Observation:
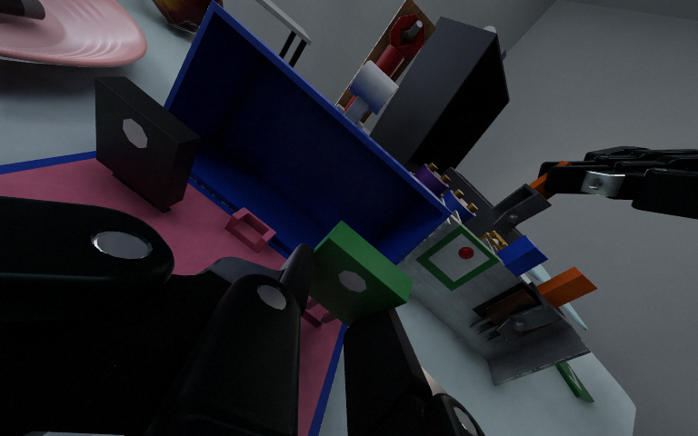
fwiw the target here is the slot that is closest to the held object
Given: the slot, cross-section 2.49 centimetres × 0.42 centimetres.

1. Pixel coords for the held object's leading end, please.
(304, 307)
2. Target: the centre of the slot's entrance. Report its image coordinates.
(300, 311)
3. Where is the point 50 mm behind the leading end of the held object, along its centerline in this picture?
(366, 265)
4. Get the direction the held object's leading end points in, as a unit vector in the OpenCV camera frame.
[-0.51, 0.52, 0.69]
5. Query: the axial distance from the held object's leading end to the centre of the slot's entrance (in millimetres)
3.2 mm
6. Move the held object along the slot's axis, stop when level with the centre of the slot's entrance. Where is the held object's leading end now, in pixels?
(301, 310)
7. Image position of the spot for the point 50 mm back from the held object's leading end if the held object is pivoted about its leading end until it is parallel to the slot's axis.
(377, 241)
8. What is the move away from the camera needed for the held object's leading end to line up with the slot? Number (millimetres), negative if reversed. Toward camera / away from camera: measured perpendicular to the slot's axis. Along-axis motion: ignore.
-0.6
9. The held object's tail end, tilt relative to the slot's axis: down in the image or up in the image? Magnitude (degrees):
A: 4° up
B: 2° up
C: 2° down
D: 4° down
D
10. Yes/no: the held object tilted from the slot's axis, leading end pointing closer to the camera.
no
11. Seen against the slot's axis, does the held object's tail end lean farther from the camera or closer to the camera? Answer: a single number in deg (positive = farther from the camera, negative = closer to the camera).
-15
